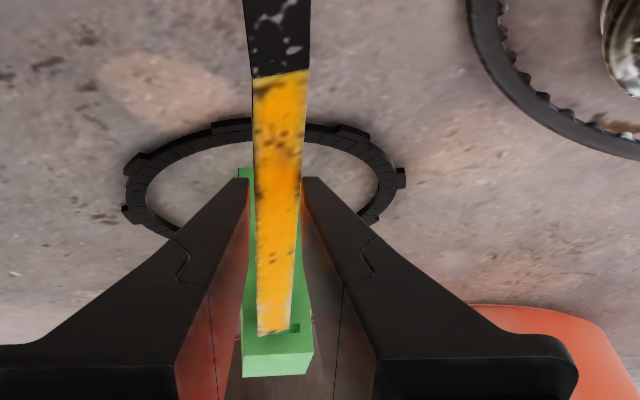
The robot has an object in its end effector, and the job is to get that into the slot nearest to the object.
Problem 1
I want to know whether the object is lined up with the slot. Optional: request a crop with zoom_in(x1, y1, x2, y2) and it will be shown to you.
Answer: zoom_in(210, 280, 310, 380)
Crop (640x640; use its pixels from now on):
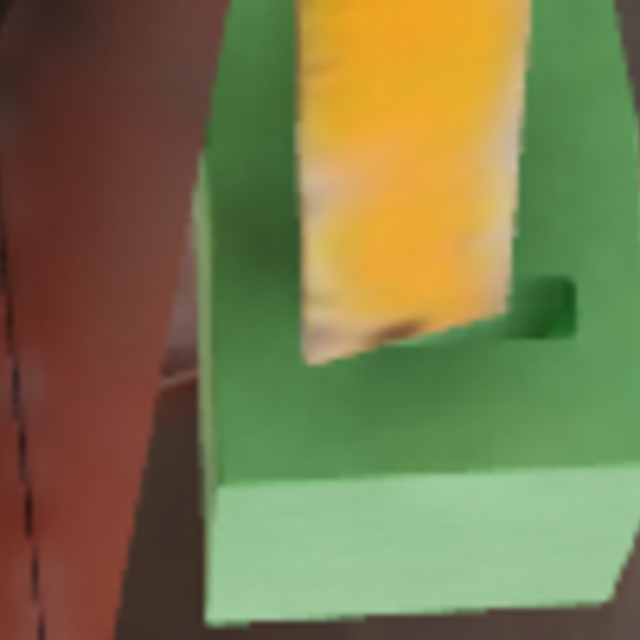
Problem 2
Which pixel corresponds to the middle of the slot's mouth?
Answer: [453, 311]
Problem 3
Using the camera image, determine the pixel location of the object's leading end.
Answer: [405, 332]
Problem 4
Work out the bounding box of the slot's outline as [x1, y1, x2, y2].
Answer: [326, 275, 579, 348]
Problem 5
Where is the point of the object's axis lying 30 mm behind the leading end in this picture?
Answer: [407, 116]
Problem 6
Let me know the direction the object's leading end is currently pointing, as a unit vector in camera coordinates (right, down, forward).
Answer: [-0.06, 0.52, 0.85]
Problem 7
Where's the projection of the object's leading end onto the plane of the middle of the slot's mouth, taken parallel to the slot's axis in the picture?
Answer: [399, 362]
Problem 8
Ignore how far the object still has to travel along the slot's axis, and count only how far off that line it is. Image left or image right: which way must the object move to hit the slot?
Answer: Image right
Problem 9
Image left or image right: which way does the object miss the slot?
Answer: Image left
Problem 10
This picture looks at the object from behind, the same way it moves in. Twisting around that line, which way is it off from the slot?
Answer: Counterclockwise.
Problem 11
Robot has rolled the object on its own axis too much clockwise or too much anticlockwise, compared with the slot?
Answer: anticlockwise
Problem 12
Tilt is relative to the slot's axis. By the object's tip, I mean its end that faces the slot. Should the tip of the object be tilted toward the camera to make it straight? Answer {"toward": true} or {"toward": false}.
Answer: {"toward": false}
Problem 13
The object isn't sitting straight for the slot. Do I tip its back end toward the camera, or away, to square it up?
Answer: Toward
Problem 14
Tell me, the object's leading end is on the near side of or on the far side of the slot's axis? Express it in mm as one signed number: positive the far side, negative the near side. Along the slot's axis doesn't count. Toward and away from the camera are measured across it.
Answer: -4
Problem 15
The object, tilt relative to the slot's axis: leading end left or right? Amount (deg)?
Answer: right, 4°
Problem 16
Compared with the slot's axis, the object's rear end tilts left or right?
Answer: left
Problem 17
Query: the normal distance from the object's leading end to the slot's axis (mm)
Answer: 4 mm
